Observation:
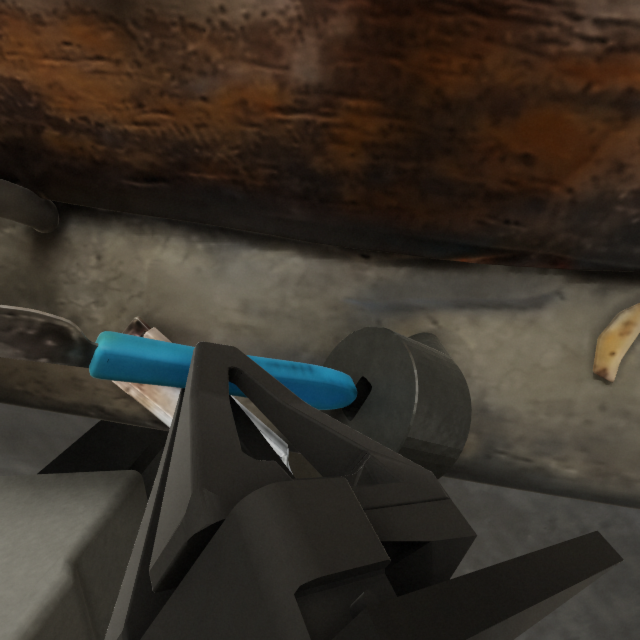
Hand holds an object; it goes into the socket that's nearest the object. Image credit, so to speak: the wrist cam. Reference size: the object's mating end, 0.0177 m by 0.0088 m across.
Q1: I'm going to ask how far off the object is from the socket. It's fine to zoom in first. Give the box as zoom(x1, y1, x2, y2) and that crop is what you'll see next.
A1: zoom(280, 320, 420, 460)
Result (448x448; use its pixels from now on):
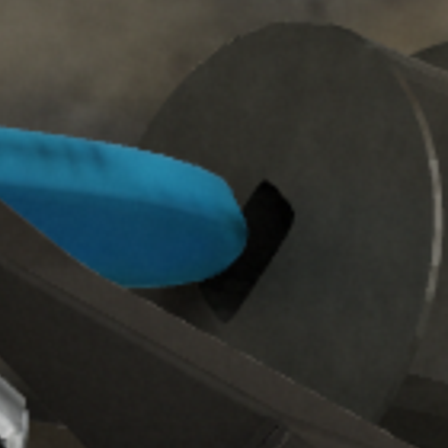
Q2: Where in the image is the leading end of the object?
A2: (229, 235)
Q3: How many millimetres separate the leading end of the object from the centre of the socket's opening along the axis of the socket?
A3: 2 mm
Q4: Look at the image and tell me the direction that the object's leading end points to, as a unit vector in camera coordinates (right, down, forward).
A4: [0.78, 0.21, 0.60]
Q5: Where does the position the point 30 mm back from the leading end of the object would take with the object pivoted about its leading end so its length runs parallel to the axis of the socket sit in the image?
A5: (45, 180)
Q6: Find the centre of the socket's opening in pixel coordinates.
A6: (245, 251)
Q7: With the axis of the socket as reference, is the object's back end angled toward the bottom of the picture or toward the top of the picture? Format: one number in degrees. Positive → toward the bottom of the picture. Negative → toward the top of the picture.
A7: 5.8
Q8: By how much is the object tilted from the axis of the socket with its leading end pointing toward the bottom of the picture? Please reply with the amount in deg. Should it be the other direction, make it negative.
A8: -5.8
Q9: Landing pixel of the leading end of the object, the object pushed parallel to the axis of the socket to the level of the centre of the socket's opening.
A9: (240, 238)
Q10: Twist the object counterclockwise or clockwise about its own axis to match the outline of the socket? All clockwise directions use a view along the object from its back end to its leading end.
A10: counterclockwise
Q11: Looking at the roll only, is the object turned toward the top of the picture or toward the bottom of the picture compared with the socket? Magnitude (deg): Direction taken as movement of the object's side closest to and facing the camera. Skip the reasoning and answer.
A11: down, 15.5 degrees
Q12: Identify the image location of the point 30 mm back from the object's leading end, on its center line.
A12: (43, 207)
